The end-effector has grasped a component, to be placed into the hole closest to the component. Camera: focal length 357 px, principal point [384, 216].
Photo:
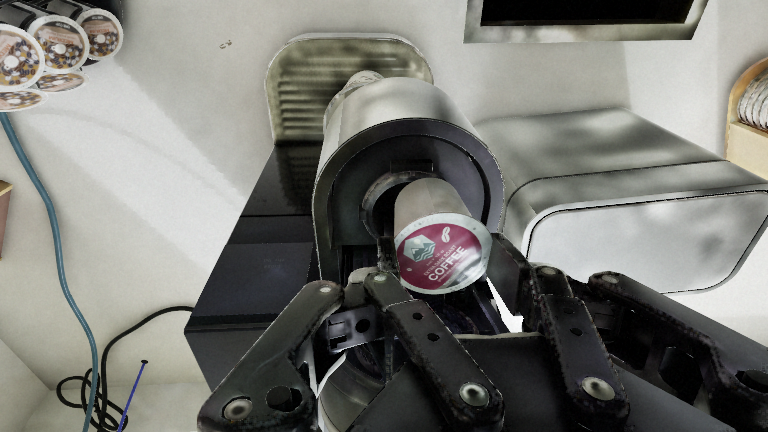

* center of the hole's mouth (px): [409, 215]
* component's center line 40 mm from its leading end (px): [439, 250]
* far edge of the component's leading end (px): [432, 230]
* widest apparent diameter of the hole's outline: 76 px
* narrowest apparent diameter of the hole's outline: 62 px
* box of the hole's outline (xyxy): [372, 182, 447, 244]
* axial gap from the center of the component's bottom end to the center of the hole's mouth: 7.2 mm
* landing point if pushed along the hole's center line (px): [425, 199]

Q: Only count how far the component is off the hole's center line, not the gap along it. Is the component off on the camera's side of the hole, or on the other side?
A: the camera's side

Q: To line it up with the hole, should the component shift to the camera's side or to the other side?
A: the other side

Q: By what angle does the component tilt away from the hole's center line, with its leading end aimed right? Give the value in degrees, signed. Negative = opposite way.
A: 1
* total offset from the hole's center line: 14.0 mm
